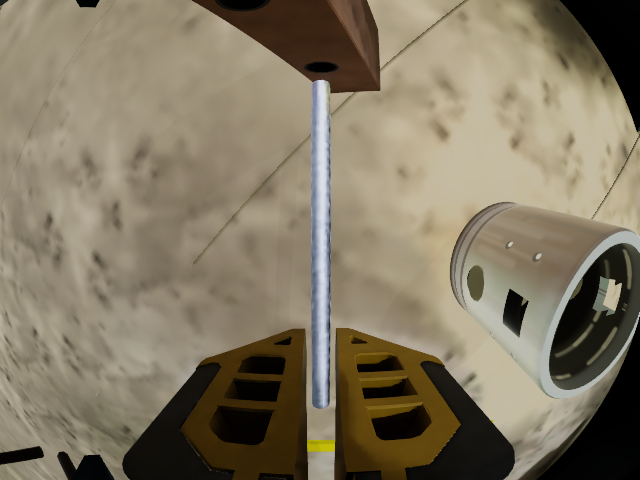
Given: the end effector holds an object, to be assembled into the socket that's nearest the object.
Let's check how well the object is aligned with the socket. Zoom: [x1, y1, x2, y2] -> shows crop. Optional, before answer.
[250, 40, 390, 180]
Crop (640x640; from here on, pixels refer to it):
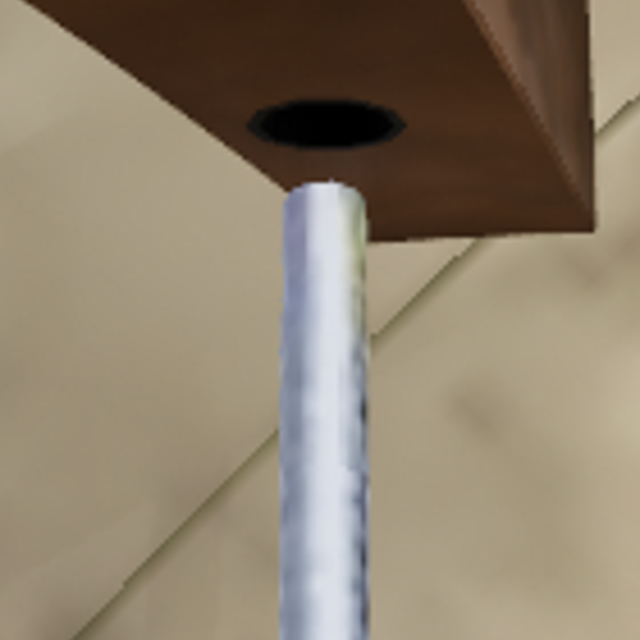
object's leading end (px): (324, 197)
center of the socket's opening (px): (326, 125)
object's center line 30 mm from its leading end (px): (324, 580)
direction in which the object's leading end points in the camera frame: [0.00, -1.00, -0.03]
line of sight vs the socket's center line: 70 deg
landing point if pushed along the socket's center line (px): (324, 159)
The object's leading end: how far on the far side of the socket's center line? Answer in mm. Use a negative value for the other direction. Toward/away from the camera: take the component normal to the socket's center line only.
7.6
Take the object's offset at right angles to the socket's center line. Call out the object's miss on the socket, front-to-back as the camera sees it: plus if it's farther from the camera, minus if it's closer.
+7.6 mm
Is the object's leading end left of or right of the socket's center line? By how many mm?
left, 0.2 mm
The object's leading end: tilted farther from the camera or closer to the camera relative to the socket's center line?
farther
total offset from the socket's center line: 7.6 mm
